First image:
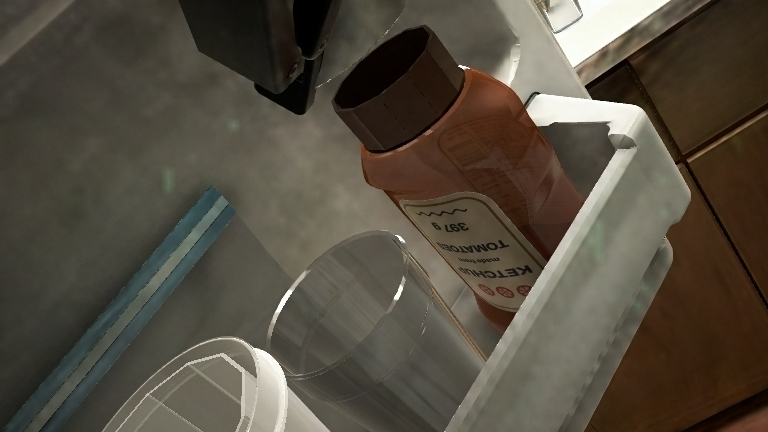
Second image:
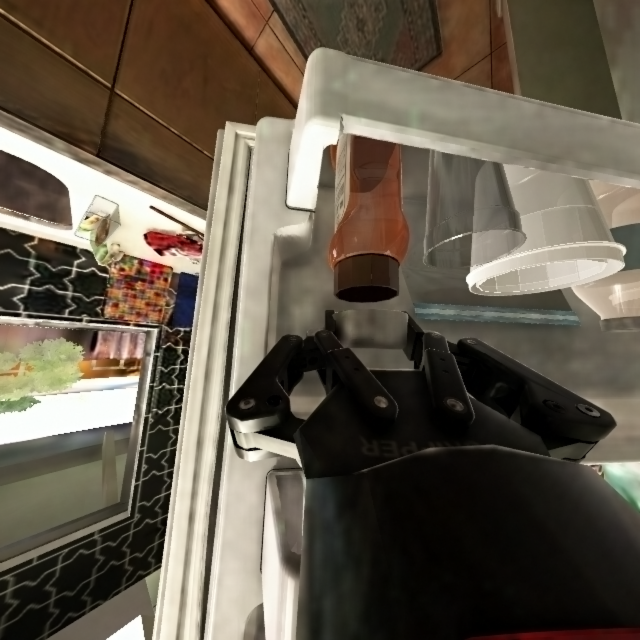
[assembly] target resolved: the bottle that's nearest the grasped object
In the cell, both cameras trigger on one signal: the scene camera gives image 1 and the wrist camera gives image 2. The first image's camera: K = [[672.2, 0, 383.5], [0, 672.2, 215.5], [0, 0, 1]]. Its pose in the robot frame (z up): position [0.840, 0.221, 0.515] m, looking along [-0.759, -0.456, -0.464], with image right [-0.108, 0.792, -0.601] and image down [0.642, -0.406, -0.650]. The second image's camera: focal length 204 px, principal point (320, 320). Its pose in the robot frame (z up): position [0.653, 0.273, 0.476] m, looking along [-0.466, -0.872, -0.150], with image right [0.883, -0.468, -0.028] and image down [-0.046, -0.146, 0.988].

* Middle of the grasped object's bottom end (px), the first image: (348, 42)
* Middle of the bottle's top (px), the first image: (380, 67)
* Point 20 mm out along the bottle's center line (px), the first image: (347, 25)
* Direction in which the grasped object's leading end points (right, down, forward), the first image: [0.60, 0.66, 0.45]
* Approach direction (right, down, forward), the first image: [0.60, 0.65, 0.46]
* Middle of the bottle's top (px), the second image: (365, 295)
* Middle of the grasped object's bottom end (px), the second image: (368, 315)
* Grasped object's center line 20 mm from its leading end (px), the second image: (368, 342)
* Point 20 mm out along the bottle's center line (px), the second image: (365, 321)
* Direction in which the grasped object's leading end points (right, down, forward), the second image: [0.04, -0.99, 0.14]
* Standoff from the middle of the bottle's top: 15 mm
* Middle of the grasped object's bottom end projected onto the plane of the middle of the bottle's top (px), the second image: (368, 296)
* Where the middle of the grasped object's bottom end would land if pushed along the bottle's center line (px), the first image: (373, 72)
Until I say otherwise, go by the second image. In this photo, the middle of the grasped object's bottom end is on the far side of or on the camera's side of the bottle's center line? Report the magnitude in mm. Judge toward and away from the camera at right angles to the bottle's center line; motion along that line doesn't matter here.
Far side, 2 mm
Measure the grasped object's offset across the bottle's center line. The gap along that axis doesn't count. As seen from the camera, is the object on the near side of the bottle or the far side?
far
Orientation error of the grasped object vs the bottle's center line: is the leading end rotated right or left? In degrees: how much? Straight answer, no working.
Right, 1°
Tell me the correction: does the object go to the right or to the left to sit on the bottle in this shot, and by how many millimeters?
To the left, 2 millimeters
